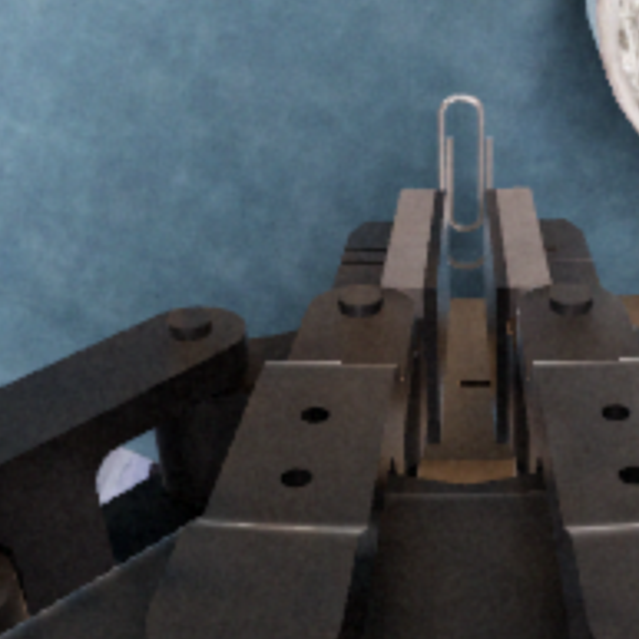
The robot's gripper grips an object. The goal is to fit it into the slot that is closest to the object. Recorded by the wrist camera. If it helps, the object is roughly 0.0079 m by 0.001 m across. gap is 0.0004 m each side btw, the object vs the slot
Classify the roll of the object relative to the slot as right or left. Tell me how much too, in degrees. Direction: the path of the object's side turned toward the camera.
Hard to tell from this view: somewhere between 19 degrees left and 12 degrees right. A closer look or another angle would help.
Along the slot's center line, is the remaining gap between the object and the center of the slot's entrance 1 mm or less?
No
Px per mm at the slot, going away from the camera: 3.2
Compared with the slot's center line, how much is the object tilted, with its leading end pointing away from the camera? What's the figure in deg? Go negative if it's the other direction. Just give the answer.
+4
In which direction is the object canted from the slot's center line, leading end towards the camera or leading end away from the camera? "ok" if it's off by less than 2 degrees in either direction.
Away
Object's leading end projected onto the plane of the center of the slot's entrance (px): (468, 382)
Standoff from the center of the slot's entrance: 20.4 mm
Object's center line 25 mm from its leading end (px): (464, 117)
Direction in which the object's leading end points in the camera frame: [0.01, 0.94, 0.35]
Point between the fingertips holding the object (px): (465, 267)
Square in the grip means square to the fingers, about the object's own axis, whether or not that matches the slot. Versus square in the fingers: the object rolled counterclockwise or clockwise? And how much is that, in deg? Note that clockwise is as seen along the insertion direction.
Unclear from this view: somewhere between 17 degrees clockwise and 14 degrees counterclockwise. I'd look again from closer, or from another side.
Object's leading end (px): (466, 268)
